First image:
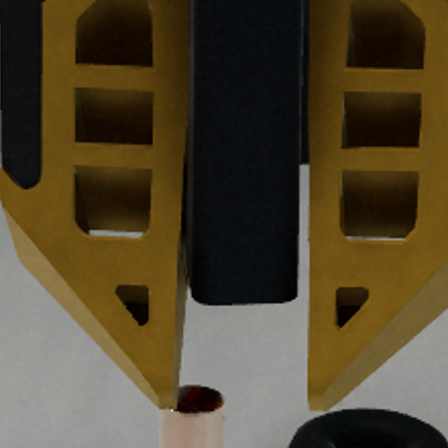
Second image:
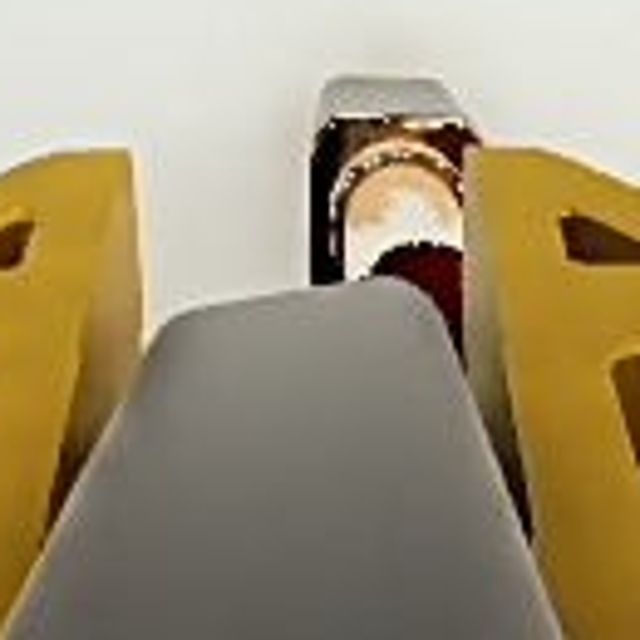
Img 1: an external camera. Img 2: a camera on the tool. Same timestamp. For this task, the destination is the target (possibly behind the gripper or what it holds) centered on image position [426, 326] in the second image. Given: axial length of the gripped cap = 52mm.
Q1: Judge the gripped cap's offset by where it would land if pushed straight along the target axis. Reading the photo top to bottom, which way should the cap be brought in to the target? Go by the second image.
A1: Toward the top
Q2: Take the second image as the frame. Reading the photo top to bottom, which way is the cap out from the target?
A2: Toward the bottom
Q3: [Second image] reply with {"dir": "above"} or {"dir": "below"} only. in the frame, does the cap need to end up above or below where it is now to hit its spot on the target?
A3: {"dir": "above"}
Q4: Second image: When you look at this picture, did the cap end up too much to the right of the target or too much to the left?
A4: left
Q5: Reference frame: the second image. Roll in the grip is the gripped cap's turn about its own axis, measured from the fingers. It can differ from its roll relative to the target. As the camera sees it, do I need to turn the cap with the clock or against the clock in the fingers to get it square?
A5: with
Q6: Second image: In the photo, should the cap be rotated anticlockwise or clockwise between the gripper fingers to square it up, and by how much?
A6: It should be rotated 9° clockwise between the fingers.
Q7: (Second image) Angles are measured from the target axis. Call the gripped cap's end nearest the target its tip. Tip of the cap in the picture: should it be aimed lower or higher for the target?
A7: higher
